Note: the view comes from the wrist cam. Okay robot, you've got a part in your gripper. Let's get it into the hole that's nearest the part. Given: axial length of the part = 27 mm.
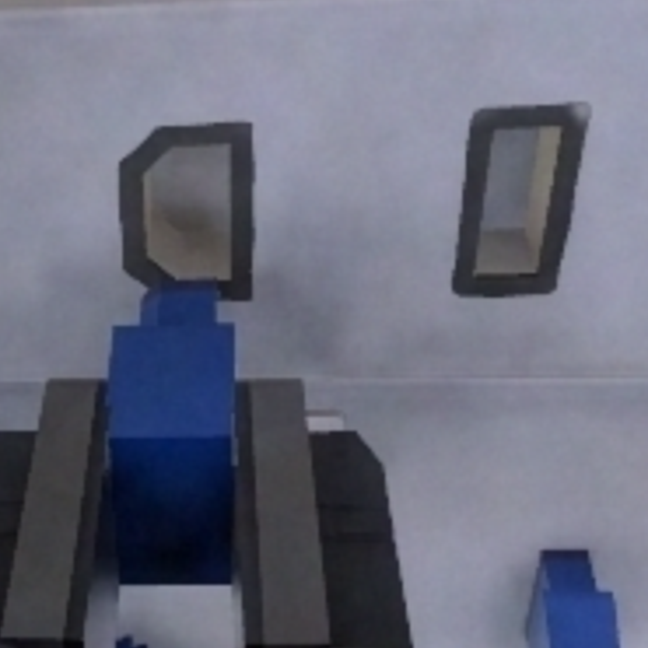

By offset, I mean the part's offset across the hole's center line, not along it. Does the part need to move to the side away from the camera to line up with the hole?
No
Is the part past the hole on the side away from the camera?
Yes
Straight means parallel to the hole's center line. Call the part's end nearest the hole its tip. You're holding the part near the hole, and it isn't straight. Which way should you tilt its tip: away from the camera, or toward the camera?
away
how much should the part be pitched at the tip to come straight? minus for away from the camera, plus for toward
-3°
